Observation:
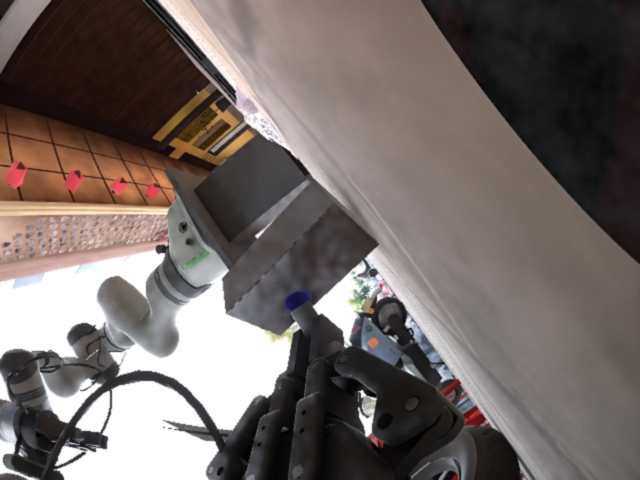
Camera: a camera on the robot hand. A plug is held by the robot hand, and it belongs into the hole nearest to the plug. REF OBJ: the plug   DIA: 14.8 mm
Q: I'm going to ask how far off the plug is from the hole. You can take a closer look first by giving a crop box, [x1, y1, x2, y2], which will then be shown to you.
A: [250, 270, 350, 370]
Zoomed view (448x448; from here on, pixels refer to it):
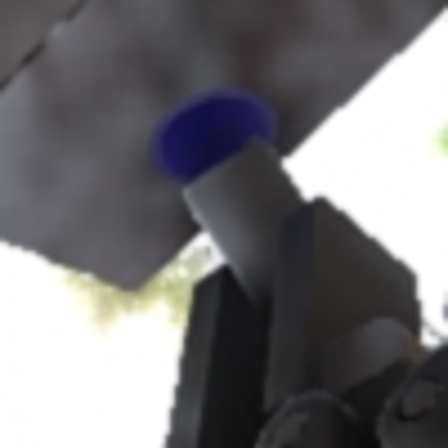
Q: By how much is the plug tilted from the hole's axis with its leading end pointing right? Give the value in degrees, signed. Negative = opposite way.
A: -11
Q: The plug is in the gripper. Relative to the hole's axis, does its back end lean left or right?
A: Right
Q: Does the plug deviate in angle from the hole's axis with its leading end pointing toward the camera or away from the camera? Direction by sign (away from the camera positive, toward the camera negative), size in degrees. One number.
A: -33
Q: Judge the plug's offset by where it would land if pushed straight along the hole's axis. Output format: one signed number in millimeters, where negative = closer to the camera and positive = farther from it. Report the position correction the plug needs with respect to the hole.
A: -2
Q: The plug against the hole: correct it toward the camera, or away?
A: toward the camera
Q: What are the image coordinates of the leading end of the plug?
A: (221, 159)
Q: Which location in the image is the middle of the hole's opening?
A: (214, 138)
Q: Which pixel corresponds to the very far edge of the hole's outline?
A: (227, 172)
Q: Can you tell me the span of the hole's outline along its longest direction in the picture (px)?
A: 112 px
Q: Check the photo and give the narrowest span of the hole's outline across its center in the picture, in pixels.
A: 75 px
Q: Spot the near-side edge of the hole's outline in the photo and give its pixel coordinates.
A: (200, 101)
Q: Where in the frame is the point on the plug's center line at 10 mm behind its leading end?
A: (258, 218)
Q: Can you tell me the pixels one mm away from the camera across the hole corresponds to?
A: 4.6
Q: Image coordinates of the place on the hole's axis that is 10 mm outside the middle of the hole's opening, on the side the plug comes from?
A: (233, 187)
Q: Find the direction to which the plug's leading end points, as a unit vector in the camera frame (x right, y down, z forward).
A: [-0.54, -0.79, 0.28]
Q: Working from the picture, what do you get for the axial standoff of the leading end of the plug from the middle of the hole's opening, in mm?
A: 3 mm
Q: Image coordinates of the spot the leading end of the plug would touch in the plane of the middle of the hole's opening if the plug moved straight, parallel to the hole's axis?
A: (215, 145)
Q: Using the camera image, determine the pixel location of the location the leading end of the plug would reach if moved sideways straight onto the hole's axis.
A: (219, 152)
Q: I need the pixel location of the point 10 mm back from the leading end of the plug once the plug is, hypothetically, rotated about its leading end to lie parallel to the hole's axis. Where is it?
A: (241, 210)
